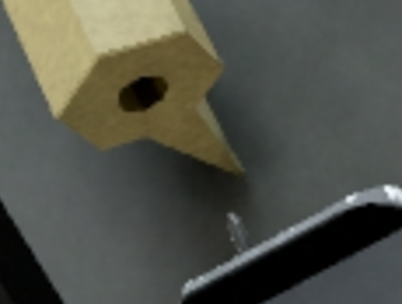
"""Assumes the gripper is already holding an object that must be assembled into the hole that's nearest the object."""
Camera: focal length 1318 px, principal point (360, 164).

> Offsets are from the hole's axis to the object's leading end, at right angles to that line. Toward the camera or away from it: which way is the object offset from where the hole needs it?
Away

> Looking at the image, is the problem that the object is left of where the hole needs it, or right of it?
It's right of it.
